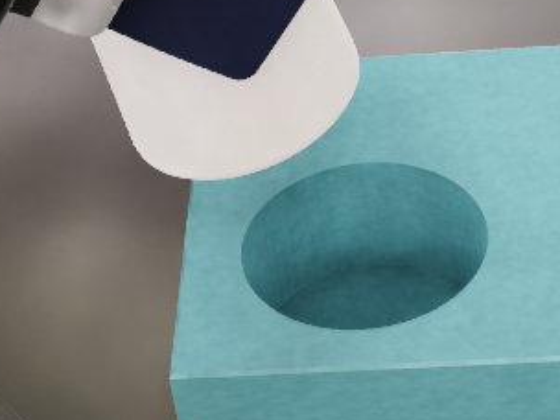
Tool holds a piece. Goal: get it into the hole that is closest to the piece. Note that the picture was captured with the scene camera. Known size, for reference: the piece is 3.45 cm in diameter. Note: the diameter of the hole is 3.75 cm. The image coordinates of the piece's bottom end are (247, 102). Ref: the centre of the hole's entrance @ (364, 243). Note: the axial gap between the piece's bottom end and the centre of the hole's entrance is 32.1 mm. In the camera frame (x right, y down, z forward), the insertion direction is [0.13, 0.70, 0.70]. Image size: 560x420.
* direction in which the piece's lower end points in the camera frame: [0.33, 0.68, 0.66]
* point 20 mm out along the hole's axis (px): (350, 142)
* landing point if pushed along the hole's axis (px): (273, 267)
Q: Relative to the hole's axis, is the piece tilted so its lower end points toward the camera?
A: yes
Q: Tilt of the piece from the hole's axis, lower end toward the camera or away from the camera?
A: toward
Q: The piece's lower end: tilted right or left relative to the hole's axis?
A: right
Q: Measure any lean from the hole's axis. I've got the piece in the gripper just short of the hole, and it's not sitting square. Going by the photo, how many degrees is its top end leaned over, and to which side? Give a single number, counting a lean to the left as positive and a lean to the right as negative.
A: 12°
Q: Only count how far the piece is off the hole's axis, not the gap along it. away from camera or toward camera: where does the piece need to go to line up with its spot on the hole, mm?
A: away from camera, 2.4 mm
